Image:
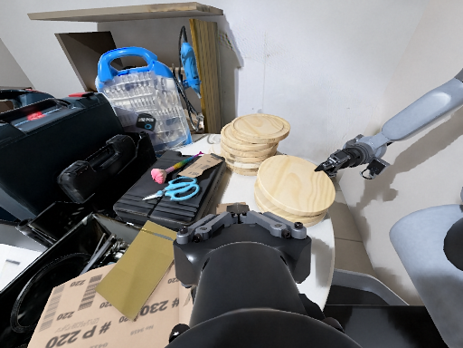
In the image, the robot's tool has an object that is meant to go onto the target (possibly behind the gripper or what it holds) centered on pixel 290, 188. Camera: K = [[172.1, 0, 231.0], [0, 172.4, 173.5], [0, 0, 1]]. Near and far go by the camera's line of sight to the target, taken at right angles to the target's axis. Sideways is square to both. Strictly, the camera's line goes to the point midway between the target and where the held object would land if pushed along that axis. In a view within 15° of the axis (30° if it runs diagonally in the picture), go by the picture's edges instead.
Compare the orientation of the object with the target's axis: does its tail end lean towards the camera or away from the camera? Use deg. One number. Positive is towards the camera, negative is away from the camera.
+1
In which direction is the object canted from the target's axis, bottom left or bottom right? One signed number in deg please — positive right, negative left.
-9
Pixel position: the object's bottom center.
[293, 183]
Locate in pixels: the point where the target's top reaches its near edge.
[282, 216]
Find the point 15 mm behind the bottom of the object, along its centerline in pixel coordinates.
[295, 179]
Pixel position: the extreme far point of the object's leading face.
[299, 162]
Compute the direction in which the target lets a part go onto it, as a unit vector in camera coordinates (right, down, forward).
[0.03, 0.77, 0.64]
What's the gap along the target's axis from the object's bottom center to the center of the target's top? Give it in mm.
Unclear from this far: probably 7 to 60 mm. A closer look would settle it.
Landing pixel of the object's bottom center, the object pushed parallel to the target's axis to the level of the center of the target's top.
[292, 188]
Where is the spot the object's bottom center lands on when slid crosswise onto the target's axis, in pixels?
[291, 183]
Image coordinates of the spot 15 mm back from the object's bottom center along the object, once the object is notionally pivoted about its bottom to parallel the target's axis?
[294, 179]
